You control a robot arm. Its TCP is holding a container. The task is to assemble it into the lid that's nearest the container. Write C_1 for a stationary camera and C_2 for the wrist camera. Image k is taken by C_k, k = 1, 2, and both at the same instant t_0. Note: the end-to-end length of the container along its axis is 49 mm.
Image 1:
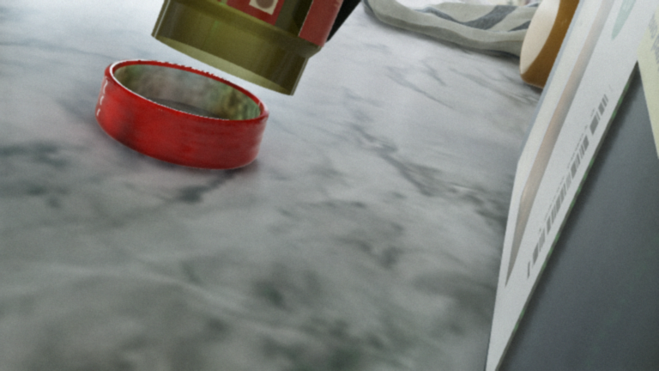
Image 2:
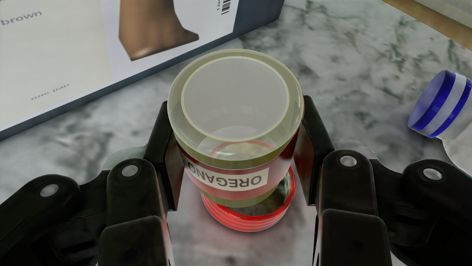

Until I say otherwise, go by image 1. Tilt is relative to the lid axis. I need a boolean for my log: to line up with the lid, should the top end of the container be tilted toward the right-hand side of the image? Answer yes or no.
no
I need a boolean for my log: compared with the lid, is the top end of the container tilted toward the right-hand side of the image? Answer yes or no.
yes
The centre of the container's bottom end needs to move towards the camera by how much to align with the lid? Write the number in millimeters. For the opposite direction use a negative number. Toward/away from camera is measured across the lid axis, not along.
2.8
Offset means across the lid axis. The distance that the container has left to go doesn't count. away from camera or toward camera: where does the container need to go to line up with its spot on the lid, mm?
toward camera, 2.8 mm
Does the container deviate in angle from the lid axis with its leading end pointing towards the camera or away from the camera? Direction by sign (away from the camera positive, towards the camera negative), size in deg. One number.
-10
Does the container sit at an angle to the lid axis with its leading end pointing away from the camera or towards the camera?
Towards
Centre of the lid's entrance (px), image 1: (190, 88)
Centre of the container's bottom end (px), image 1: (223, 65)
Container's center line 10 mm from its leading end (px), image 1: (238, 30)
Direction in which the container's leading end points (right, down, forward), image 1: [-0.40, 0.90, 0.16]
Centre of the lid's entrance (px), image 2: (250, 175)
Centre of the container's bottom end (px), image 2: (237, 163)
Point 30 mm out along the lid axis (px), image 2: (265, 135)
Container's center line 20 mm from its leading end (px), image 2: (236, 140)
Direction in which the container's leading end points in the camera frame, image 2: [0.02, 0.53, 0.85]
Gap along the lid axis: 7.8 mm
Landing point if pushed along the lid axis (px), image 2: (234, 173)
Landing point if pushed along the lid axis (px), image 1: (216, 92)
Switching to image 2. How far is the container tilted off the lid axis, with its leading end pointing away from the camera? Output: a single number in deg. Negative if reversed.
9
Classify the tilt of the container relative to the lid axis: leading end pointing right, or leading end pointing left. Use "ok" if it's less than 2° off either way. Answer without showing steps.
Right
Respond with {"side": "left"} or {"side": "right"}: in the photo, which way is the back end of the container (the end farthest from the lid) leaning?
{"side": "left"}
